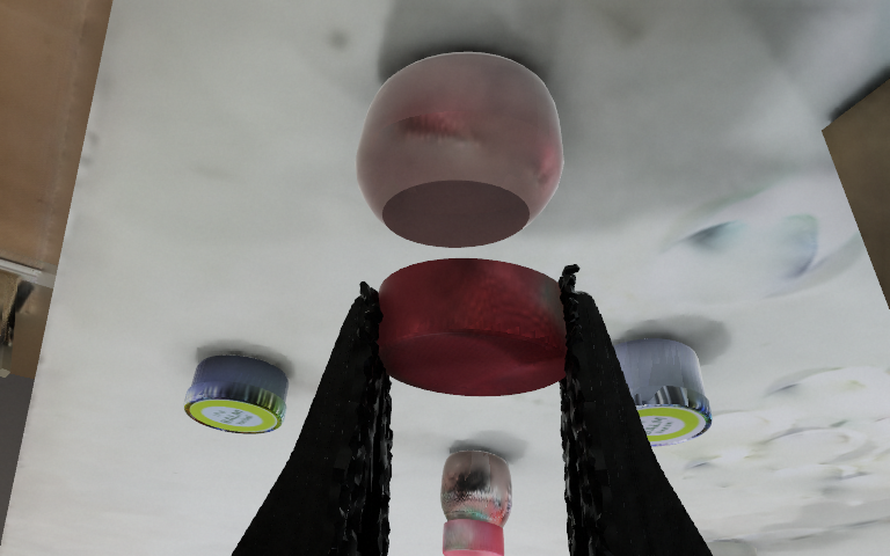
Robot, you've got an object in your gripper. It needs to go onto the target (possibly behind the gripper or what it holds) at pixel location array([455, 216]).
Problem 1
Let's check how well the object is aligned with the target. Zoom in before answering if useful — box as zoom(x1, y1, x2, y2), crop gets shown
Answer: zoom(310, 110, 660, 460)
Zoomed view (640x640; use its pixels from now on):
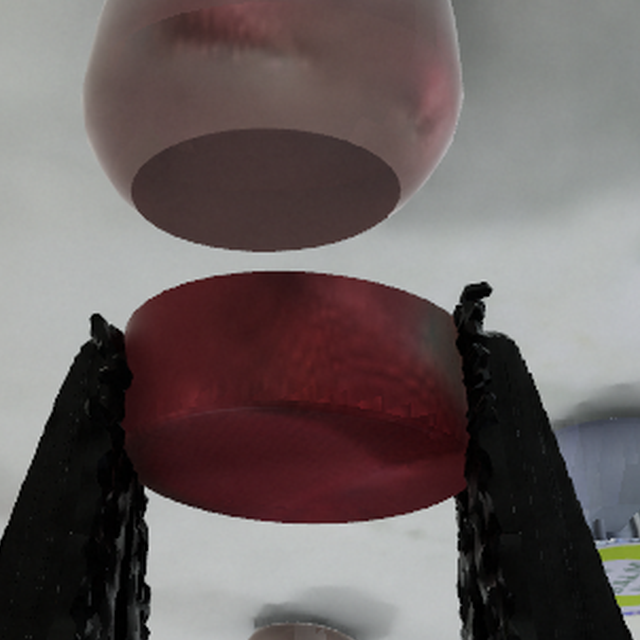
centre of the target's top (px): (265, 194)
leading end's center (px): (296, 346)
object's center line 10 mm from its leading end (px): (293, 438)
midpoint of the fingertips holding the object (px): (296, 338)
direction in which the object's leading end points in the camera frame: [0.05, -0.87, 0.49]
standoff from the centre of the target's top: 15.0 mm
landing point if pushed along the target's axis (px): (299, 227)

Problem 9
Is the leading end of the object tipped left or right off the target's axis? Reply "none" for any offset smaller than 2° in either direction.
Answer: none

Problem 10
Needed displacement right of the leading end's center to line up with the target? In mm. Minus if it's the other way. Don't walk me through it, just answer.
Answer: -3.7

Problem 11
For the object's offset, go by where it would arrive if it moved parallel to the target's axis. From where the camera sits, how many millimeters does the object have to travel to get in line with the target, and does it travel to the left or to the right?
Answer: 3.7 mm, to the left

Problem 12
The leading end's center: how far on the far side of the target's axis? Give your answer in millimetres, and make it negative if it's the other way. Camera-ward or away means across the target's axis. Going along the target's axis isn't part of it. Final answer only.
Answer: 5.5

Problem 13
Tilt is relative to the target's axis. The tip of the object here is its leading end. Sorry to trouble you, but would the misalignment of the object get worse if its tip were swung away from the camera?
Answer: No

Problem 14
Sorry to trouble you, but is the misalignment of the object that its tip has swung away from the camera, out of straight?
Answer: No
